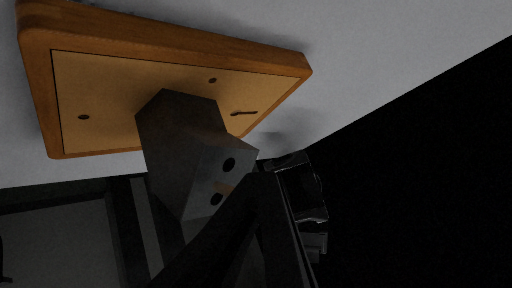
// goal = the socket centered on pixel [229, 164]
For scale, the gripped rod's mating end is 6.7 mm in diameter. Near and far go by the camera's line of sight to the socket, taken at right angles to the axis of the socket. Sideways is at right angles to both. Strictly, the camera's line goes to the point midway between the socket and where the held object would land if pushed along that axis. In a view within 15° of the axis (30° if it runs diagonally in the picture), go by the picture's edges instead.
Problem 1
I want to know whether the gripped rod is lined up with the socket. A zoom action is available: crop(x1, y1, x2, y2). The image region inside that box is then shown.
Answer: crop(150, 120, 250, 220)
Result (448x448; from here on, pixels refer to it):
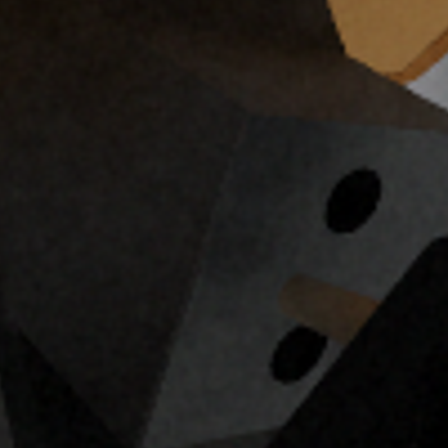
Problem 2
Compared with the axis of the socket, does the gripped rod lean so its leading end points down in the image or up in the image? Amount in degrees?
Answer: 11 deg down
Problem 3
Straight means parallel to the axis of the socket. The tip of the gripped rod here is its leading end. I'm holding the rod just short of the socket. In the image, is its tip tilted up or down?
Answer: Down
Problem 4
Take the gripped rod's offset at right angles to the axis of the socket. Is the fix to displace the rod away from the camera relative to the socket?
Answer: Yes
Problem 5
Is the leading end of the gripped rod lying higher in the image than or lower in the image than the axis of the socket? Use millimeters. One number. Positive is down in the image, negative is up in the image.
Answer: 12.9
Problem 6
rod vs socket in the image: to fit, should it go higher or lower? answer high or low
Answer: high
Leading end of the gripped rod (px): (294, 294)
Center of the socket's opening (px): (353, 201)
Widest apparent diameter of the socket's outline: 74 px
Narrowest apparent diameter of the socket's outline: 47 px
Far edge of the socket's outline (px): (371, 216)
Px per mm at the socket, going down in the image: 8.1
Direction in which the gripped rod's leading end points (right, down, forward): [-0.77, -0.18, 0.61]
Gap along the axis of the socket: 6.2 mm
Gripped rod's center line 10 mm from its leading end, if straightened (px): (350, 339)
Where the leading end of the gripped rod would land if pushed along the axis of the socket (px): (262, 268)
